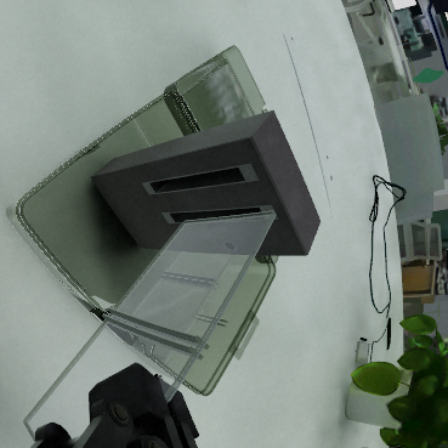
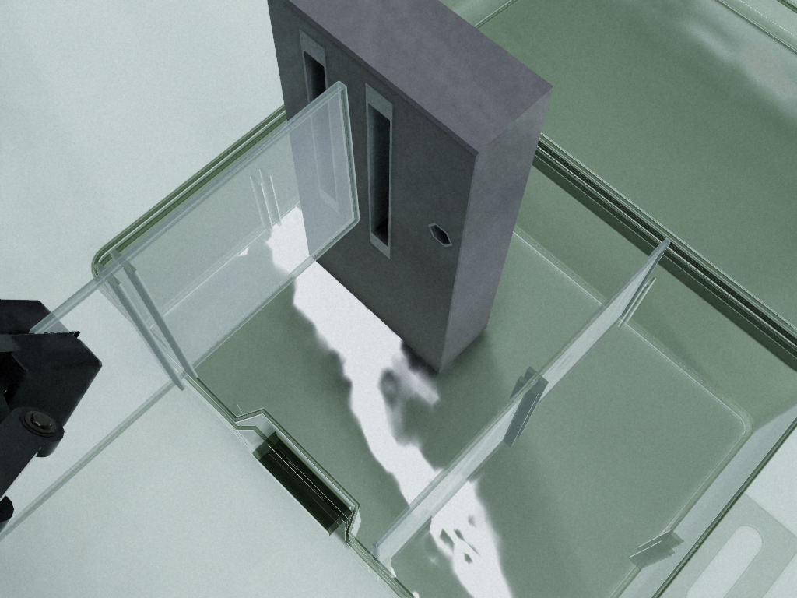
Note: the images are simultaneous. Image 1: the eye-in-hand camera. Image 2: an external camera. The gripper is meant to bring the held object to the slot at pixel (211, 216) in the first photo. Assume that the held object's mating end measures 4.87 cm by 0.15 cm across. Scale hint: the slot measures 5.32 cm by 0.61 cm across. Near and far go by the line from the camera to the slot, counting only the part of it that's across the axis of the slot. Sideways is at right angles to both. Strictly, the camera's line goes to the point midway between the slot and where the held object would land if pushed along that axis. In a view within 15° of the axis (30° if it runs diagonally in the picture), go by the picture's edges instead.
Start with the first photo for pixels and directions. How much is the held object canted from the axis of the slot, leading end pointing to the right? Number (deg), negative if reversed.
-1

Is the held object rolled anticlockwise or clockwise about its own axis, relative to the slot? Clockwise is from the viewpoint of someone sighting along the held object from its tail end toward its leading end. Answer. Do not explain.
anticlockwise

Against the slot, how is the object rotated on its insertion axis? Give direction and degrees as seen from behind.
Anticlockwise 3°

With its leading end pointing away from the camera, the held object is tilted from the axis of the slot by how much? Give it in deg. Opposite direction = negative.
0

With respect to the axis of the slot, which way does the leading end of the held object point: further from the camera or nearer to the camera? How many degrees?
0°

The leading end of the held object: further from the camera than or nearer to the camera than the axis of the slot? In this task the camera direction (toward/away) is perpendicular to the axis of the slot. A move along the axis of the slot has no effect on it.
nearer

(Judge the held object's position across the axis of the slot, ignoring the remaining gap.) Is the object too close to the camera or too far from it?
Too close

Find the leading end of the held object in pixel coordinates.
x=224, y=217

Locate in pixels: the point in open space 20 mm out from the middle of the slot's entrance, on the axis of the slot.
x=187, y=248

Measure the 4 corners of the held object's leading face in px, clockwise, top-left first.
x=183, y=220, x=275, y=210, x=277, y=213, x=185, y=223

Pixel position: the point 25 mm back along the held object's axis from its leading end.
x=193, y=264

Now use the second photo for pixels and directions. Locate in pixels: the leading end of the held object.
x=351, y=158

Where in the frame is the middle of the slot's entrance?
x=379, y=183

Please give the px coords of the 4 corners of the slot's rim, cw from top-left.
x=368, y=102, x=389, y=120, x=388, y=247, x=371, y=232

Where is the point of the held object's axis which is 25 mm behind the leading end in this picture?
x=264, y=232

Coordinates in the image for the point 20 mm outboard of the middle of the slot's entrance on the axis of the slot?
x=315, y=238

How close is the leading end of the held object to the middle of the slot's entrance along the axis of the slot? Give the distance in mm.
5.3 mm

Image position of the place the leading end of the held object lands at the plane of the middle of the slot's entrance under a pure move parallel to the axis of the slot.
x=369, y=143

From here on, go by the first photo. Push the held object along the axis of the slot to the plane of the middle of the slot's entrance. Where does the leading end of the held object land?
x=230, y=209

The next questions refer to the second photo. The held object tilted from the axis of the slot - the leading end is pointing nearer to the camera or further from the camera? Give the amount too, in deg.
1° further

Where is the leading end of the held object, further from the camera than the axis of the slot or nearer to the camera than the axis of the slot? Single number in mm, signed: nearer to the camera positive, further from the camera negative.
10.1

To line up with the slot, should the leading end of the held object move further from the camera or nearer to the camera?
further

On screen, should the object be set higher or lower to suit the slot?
lower

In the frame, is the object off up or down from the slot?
up
